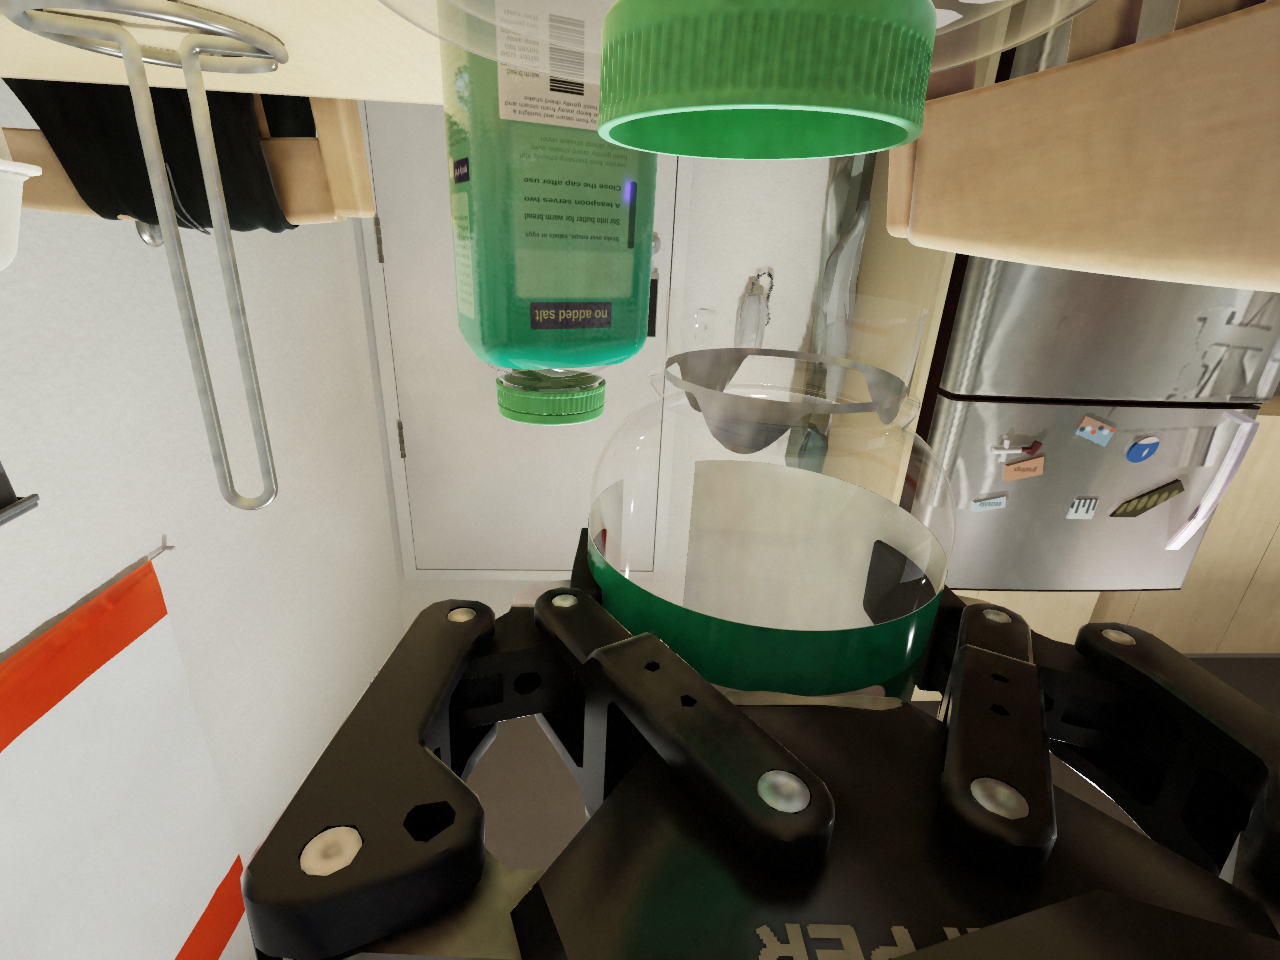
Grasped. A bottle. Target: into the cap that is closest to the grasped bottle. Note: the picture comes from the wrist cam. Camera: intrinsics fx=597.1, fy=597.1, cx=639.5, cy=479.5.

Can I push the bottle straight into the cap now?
Not yet. Shift the bottle 10.9 mm left and 4.3 mm to the far side. Then push it straight in.
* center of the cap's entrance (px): (753, 136)
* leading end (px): (791, 298)
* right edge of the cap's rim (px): (906, 139)
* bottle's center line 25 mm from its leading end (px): (774, 418)
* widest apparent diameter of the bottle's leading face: 263 px
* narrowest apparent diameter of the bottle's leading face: 28 px
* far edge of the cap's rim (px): (756, 156)
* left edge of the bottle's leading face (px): (666, 290)
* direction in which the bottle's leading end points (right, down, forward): [0.04, -0.92, -0.40]
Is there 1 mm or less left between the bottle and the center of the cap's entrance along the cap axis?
no
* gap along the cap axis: 28.9 mm
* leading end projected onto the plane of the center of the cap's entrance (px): (813, 133)
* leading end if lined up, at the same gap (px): (737, 293)
